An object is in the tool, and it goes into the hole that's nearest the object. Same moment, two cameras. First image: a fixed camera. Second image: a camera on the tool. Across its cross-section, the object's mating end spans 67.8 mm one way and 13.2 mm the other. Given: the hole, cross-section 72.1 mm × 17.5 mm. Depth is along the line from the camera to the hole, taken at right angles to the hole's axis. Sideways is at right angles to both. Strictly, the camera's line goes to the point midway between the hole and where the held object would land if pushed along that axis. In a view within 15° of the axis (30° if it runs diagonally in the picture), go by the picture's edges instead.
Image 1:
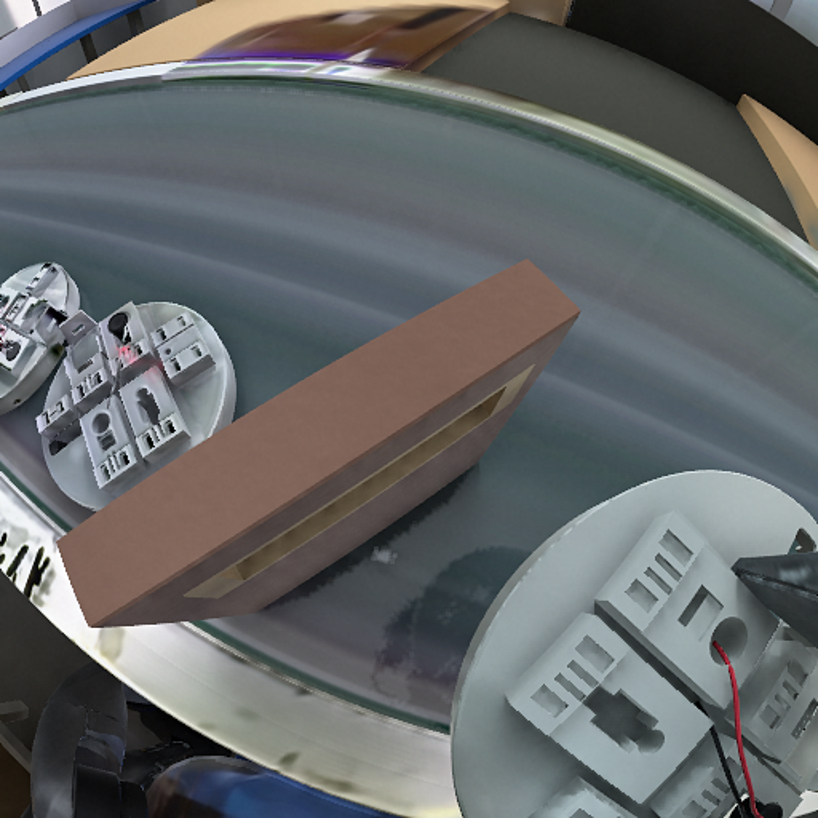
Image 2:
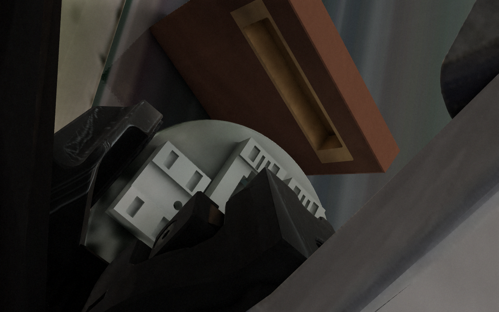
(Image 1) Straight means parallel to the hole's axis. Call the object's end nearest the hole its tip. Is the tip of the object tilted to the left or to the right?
The tip is tilted to the left.

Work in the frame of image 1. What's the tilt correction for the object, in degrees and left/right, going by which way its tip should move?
8.3° right

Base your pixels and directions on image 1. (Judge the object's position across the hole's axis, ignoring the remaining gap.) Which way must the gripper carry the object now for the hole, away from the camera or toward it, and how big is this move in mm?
Away from the camera, 1 mm.

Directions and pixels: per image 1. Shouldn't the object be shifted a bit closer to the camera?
No

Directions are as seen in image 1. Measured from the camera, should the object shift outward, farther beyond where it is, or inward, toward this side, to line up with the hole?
Outward

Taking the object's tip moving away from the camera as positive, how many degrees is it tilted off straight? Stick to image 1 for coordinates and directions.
3.4°

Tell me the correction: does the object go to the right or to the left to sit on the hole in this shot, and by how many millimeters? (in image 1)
To the left, 17 millimeters

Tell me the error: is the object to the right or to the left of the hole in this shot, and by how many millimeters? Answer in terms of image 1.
To the right, 17 millimeters

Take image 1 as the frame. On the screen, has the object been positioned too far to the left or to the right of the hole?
It has been positioned too far to the right.
